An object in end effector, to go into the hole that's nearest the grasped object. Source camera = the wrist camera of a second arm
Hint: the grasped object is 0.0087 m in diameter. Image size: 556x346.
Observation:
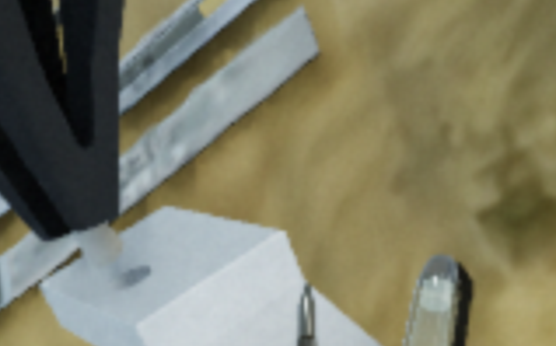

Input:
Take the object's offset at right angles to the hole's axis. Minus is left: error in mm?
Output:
-2.1 mm

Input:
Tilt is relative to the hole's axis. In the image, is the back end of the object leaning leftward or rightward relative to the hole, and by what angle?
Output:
Leftward, 10°

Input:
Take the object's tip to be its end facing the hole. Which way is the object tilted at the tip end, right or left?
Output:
Right

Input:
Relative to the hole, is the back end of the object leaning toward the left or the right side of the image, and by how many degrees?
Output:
Toward the left side, 10 degrees

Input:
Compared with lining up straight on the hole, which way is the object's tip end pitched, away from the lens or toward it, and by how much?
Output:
Away from the lens, 12°

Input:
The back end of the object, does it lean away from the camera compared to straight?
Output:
No

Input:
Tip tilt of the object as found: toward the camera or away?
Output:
As found, the tip is tilted 12° away from the camera.
